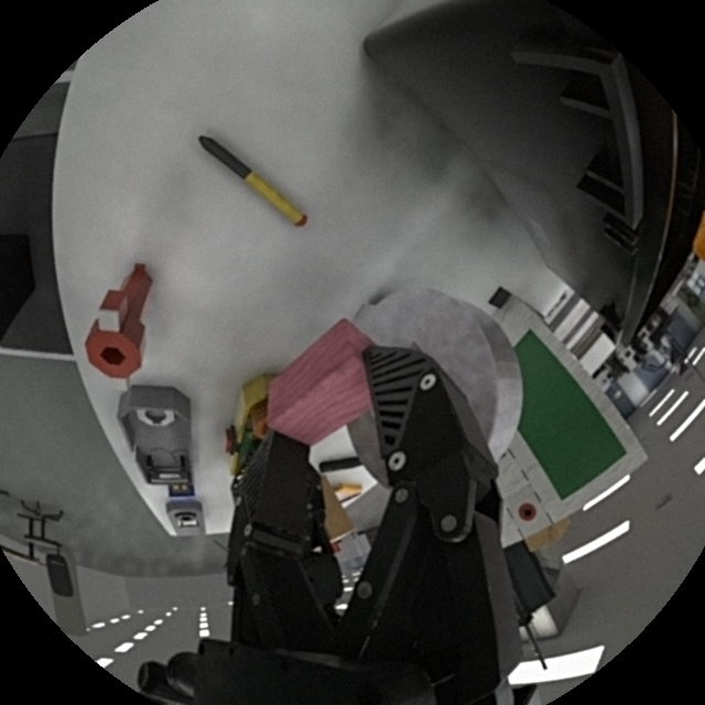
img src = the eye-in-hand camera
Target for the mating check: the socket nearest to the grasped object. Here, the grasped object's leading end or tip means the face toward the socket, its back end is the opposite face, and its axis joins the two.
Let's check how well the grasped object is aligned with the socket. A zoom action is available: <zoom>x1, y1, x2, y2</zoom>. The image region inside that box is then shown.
<zoom>210, 260, 480, 530</zoom>
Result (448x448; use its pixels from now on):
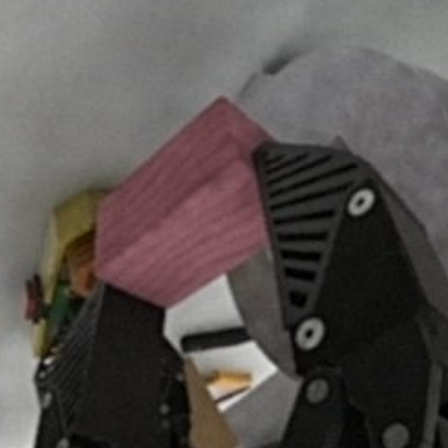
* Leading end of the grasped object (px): (227, 231)
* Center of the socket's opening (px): (314, 222)
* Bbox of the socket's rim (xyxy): [259, 132, 386, 301]
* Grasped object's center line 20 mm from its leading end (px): (186, 206)
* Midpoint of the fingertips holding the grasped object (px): (203, 224)
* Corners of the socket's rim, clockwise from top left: (338, 132), (386, 202), (290, 301), (259, 236)
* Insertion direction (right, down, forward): [0.82, 0.07, 0.56]
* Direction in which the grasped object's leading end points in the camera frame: [0.66, 0.51, 0.56]
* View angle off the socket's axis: 45.8 deg
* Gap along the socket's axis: 40.9 mm
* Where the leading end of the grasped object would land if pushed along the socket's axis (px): (311, 228)
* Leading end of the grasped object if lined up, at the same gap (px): (229, 224)

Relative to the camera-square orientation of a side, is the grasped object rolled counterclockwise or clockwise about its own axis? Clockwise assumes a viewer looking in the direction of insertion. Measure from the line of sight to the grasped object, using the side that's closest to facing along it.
Clockwise

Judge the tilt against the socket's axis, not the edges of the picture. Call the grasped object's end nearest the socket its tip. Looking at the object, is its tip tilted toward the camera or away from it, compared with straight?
away

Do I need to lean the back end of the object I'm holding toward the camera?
No.

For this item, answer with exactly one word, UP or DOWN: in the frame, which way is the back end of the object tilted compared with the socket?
UP

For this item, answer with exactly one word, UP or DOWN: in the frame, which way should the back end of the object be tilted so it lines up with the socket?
DOWN
